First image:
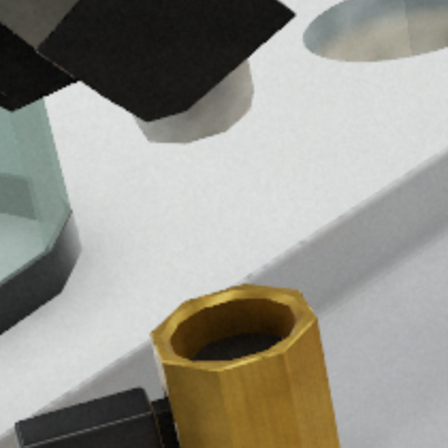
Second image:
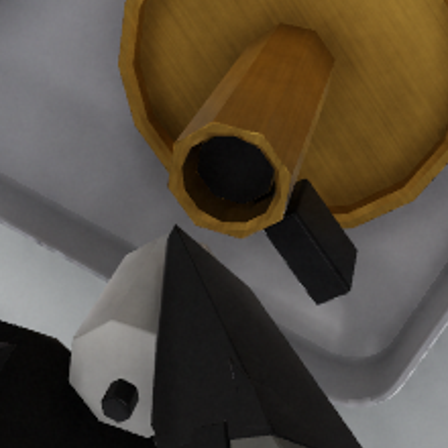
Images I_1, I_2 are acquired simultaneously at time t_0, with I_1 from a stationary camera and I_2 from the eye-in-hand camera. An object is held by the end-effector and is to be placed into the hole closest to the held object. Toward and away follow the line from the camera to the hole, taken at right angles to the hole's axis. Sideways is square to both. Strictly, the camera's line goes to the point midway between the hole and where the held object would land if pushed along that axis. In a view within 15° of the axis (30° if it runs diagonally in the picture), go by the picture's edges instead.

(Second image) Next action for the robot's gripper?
Shift the object 2 mm away from the viewer. Then slide it straight in.
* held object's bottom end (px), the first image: [194, 120]
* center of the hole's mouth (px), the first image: [231, 324]
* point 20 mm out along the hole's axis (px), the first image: [206, 204]
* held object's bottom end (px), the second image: [181, 277]
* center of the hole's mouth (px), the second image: [227, 182]
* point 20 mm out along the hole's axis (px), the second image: [197, 237]
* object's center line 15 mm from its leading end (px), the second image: [148, 343]
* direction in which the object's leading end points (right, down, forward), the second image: [0.29, -0.32, 0.90]
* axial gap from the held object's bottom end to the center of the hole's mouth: 34 mm
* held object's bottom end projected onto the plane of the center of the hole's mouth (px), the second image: [235, 175]
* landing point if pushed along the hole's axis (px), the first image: [237, 330]
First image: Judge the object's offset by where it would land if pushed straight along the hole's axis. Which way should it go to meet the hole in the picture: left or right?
Left
